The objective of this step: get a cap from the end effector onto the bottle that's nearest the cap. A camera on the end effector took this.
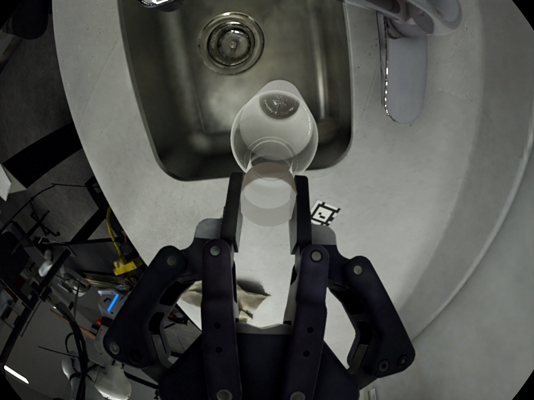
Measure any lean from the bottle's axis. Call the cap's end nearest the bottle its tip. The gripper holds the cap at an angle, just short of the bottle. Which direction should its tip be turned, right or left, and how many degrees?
Right, 4 degrees
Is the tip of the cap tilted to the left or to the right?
The tip is tilted to the left.
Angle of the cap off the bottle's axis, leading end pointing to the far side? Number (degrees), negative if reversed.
+3
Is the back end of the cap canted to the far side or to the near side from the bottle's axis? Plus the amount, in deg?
near side, 3°
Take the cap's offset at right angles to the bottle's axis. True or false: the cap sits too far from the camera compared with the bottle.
True
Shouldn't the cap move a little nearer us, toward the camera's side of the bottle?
Yes
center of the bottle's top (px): (270, 163)
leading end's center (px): (268, 186)
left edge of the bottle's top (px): (244, 159)
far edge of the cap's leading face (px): (265, 208)
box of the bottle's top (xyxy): [244, 137, 297, 186]
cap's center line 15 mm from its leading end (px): (268, 201)
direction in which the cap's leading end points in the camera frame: [0.00, -0.53, 0.85]
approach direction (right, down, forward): [0.08, -0.57, 0.82]
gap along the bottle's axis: 18.4 mm
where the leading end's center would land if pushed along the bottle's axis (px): (270, 171)
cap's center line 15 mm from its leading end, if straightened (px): (266, 202)
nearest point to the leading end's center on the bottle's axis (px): (268, 177)
